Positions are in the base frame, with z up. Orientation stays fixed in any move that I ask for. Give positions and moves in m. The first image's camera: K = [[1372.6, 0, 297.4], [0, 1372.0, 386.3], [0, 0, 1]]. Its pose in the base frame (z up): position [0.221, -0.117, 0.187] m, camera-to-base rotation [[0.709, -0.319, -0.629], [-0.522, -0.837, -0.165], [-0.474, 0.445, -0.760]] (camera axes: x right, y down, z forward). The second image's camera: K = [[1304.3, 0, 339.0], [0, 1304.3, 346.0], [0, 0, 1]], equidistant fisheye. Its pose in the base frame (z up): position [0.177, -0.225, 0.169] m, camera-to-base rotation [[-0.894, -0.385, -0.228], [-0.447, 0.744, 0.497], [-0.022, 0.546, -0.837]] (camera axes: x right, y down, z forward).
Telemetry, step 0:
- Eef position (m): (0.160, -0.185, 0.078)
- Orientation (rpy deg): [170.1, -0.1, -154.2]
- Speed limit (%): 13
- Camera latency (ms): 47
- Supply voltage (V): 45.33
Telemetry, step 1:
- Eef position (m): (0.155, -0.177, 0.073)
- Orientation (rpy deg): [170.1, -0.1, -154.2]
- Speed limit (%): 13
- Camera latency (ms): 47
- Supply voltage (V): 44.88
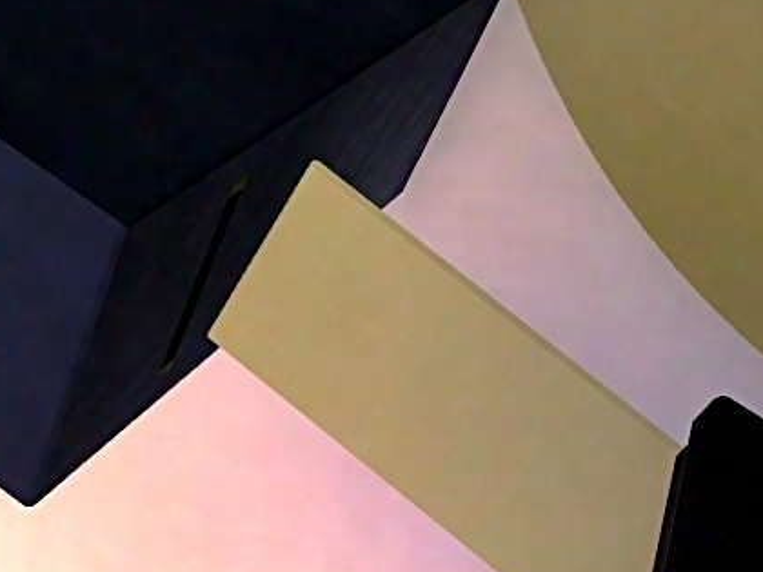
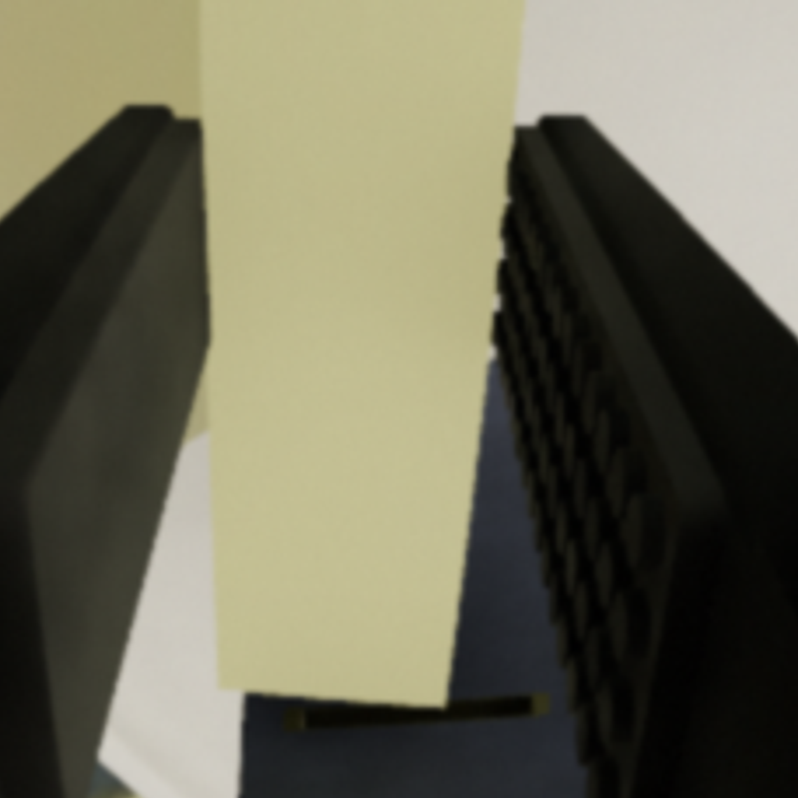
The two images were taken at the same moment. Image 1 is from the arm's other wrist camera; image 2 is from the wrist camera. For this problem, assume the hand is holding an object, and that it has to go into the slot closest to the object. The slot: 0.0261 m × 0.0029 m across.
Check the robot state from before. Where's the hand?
(0.155, -0.177, 0.073)

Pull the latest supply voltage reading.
44.88 V

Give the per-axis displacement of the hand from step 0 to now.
(-0.005, 0.008, -0.005)
